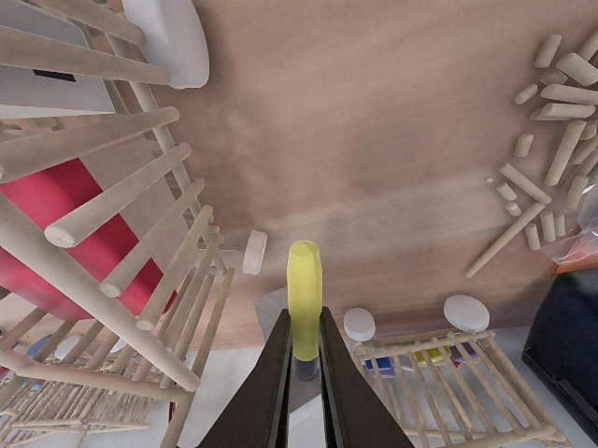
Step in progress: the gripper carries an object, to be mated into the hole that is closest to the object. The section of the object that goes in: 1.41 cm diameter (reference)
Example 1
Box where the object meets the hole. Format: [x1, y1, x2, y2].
[250, 308, 390, 448]
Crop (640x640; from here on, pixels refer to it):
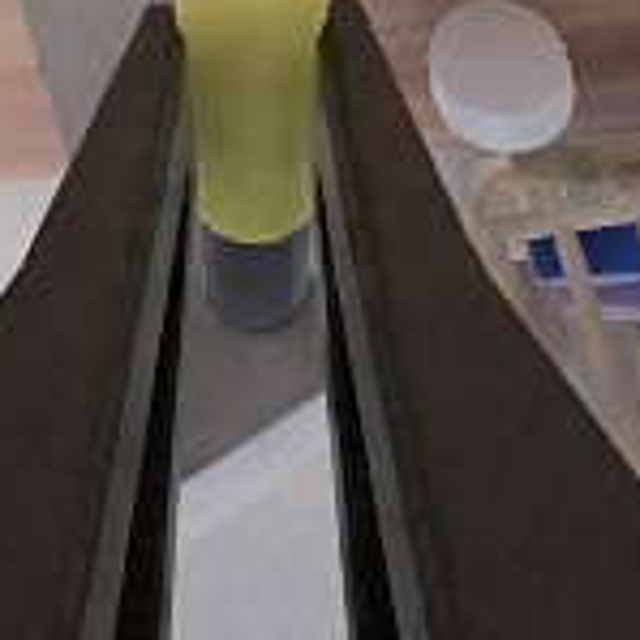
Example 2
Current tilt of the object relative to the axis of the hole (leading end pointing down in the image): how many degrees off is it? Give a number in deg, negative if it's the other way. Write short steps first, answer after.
Leading end at (255, 266)
30 mm back along its center line: (249, 126)
If it were straight, that would be at (244, 175)
The difference has a component of 50.0 px up in the image
At about 9.84 px/mm, that's 50.0 / 9.84 = 5.1 mm
Its rear end leans asin(5.1 / 30) = 10° that way, so its leading end points down in the image
So: 10
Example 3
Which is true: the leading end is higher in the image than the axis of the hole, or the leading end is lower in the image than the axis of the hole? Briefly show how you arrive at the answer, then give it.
Leading end at (255, 266), hole at (256, 256)
Gap along the axis ≈ 17.7 mm
Pushed straight in, it lands at (260, 308)
Its miss has a component of 51.8 px down in the image
Scale that way ≈ 8.38 px/mm
Offset = 51.8 / 8.38 = 6.2 mm
So: lower
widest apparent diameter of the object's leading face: 120 px
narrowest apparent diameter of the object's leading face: 105 px
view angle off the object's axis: 25°
